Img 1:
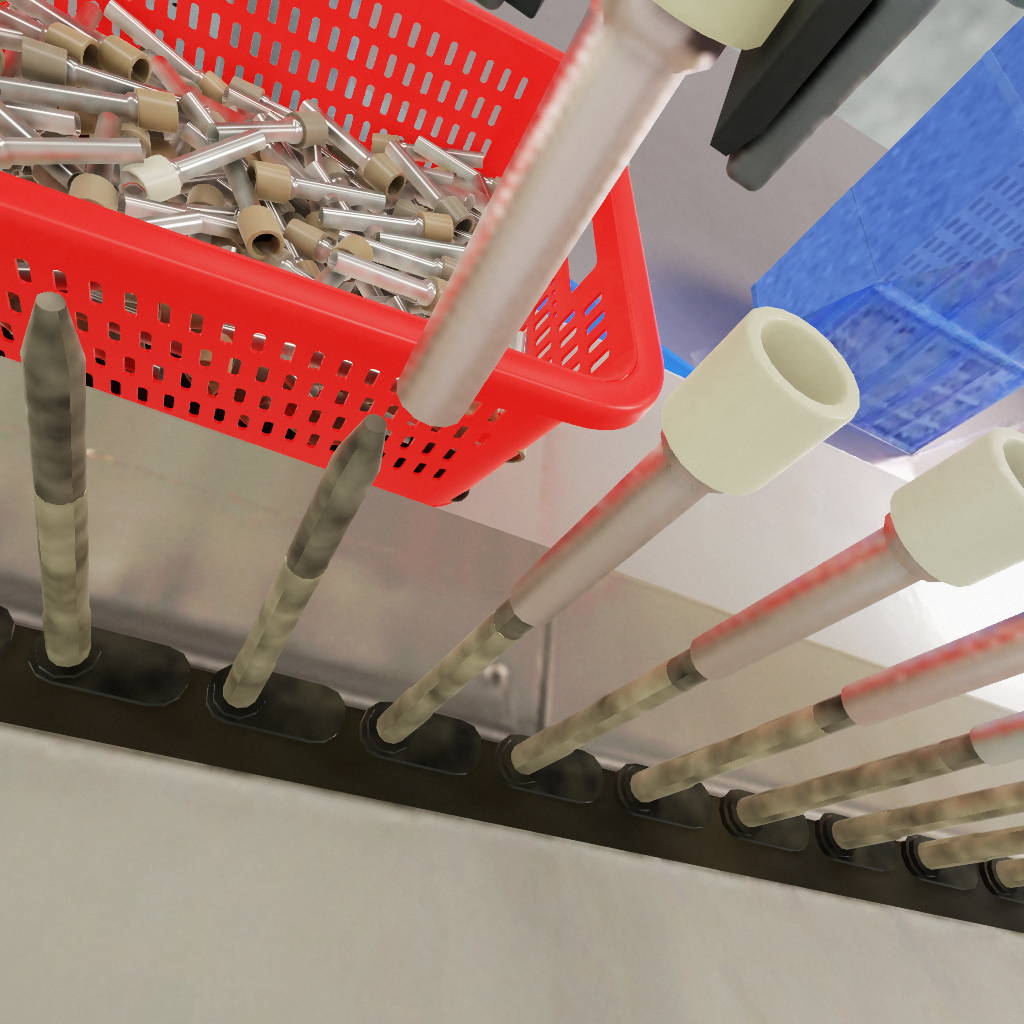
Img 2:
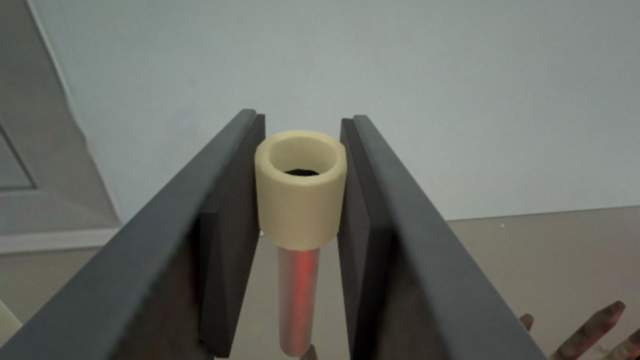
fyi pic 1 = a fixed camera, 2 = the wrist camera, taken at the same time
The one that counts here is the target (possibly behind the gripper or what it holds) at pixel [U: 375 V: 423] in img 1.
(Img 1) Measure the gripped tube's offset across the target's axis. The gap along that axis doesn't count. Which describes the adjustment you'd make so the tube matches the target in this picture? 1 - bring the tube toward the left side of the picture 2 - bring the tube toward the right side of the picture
1

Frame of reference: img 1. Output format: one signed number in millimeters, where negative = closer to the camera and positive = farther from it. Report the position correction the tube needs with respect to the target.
-2.1

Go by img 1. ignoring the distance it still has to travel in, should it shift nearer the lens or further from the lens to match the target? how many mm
nearer the lens, 2.1 mm
